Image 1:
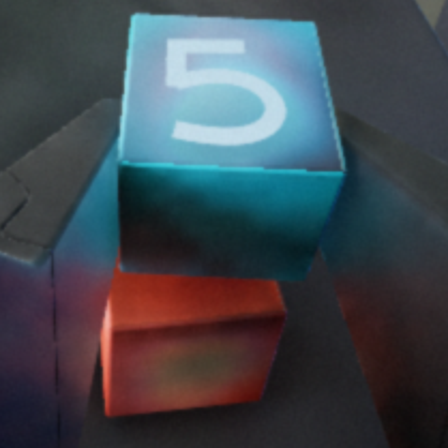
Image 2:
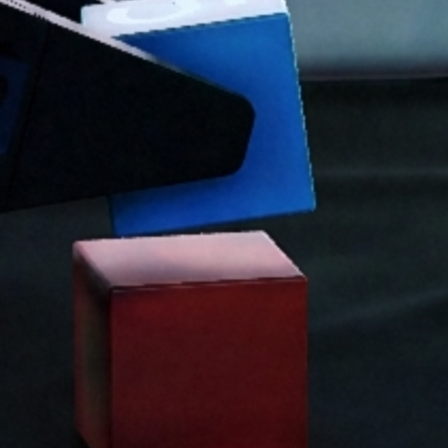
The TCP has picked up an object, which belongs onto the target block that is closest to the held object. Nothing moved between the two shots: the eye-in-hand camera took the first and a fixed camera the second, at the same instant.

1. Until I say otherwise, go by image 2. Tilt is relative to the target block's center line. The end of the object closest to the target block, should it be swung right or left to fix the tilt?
It should be swung left.
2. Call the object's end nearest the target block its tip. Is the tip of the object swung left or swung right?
It's swung right.
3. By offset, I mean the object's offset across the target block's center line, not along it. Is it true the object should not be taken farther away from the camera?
No
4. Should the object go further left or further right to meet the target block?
left
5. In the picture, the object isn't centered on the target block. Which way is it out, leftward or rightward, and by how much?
Rightward, 3.3 mm
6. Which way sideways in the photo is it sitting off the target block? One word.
right
